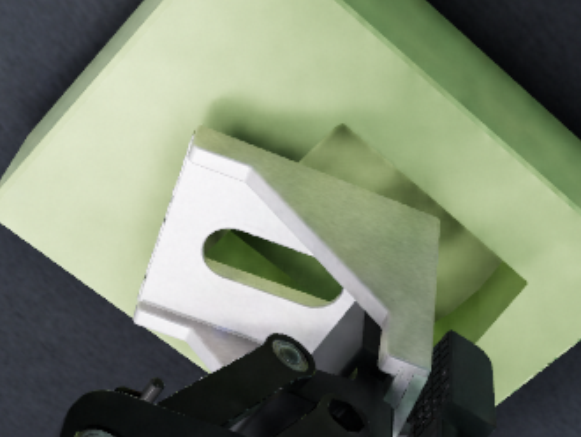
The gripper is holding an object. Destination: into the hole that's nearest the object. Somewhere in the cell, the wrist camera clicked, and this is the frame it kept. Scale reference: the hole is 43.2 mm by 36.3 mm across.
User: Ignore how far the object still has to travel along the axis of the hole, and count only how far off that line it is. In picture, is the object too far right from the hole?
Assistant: No

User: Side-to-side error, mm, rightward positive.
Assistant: -12.7 mm

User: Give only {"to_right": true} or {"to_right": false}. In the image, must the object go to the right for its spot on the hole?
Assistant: {"to_right": true}

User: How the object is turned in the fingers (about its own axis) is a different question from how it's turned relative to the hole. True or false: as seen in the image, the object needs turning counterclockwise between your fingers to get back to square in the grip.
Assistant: False

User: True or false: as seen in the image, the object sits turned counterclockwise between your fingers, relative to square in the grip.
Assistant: True

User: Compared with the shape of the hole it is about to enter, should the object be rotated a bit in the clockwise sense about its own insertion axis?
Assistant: Yes

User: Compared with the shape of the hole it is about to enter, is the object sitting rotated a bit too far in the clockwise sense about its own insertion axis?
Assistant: No

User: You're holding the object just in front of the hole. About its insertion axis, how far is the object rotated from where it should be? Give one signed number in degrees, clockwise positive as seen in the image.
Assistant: -21°

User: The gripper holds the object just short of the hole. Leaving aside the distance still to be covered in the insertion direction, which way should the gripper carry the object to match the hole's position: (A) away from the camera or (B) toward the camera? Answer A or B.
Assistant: A

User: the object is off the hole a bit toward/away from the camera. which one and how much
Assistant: toward, 3.5 mm

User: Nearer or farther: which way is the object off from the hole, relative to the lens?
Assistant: Nearer
